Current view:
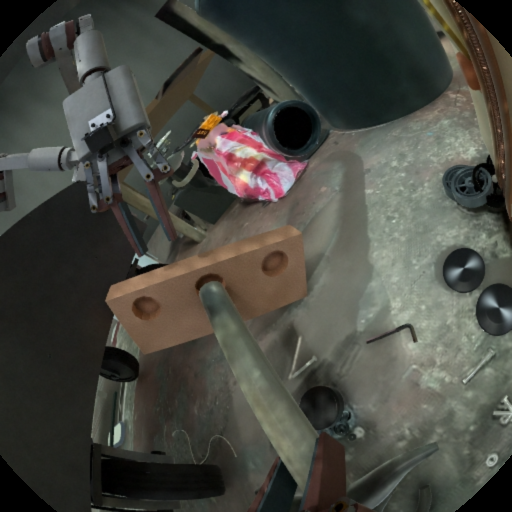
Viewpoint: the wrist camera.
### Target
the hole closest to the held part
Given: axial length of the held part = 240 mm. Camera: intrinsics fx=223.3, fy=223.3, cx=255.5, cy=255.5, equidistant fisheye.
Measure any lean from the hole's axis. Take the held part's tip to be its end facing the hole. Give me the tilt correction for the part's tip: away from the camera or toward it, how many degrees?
Away from the camera, 10.6°
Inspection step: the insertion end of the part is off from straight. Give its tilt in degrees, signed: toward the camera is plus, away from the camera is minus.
10.6°
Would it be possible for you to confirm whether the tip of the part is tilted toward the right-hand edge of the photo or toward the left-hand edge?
It is tilted toward the left-hand edge.
